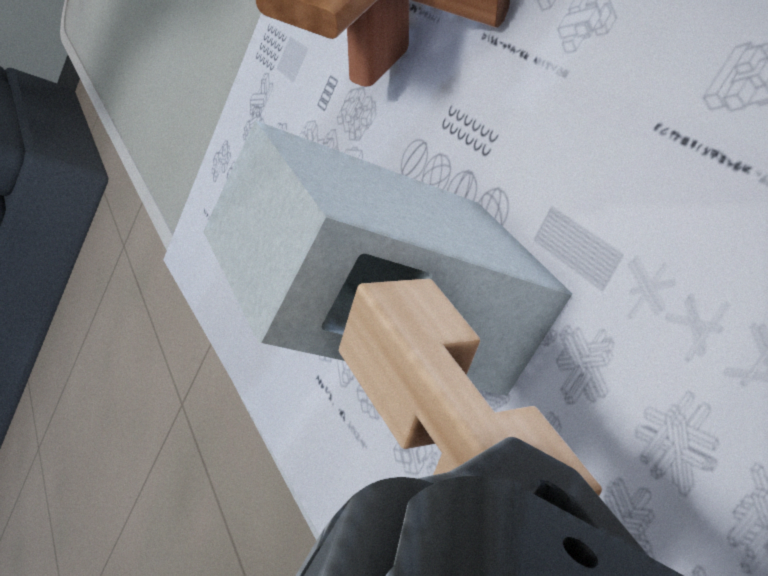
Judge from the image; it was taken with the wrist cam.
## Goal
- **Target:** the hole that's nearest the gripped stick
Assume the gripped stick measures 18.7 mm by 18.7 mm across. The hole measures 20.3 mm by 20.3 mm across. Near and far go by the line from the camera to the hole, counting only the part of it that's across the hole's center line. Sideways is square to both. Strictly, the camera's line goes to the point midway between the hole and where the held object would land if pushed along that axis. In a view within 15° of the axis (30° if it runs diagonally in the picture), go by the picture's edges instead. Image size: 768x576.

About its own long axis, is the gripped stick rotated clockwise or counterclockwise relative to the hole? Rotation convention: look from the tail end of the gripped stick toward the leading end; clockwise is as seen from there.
Counterclockwise

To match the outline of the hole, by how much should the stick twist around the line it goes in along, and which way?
Clockwise, 16.0°.

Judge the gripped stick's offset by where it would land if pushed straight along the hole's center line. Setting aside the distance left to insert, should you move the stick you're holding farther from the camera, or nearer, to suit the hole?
Farther

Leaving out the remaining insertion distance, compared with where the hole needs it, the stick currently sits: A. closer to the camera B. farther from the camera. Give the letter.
A

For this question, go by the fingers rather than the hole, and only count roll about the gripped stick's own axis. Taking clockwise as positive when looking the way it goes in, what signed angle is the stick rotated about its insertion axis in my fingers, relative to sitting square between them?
-15.1°

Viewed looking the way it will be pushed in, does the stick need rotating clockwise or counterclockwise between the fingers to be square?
clockwise

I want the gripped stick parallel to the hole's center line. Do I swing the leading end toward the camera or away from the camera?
Away

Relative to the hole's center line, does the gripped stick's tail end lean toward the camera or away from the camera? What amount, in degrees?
Away, 7.4 deg
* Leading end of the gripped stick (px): (383, 313)
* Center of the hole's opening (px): (377, 301)
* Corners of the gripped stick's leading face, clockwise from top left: (356, 281), (432, 276), (408, 342), (335, 351)
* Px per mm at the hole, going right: 4.5
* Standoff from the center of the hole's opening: 6.5 mm
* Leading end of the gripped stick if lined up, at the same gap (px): (388, 317)
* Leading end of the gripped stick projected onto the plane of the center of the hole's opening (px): (372, 297)
